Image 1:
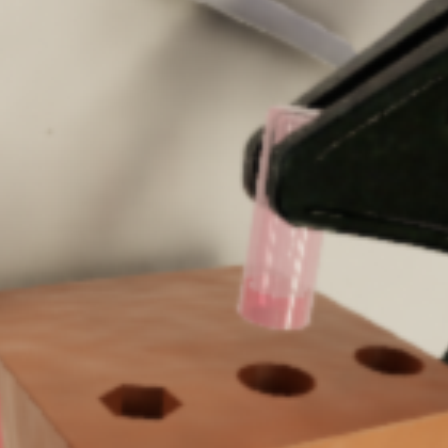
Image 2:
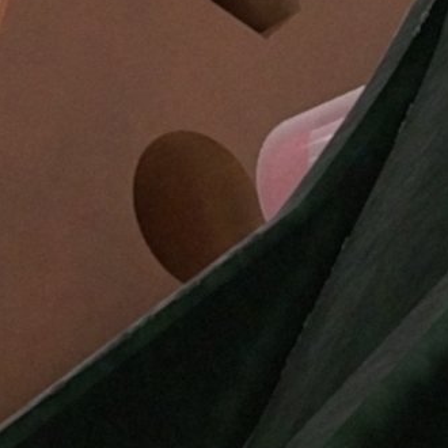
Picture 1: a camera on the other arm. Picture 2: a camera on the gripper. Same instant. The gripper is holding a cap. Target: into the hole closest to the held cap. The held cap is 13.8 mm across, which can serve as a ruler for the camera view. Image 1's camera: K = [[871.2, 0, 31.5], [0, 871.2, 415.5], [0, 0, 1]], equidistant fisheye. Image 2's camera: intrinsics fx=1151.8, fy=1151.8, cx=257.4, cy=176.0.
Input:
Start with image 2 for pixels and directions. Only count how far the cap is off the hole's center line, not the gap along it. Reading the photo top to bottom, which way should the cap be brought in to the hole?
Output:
Toward the top

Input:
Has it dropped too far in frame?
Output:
Yes

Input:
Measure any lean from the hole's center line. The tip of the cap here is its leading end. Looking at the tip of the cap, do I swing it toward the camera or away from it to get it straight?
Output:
Toward

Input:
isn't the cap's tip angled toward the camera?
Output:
no

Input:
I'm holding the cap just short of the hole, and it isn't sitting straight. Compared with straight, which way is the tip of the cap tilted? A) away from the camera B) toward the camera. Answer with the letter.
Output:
A

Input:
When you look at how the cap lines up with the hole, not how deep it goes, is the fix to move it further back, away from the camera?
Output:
No

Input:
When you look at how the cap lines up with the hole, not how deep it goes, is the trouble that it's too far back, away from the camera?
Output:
Yes

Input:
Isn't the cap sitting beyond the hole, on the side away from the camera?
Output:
Yes
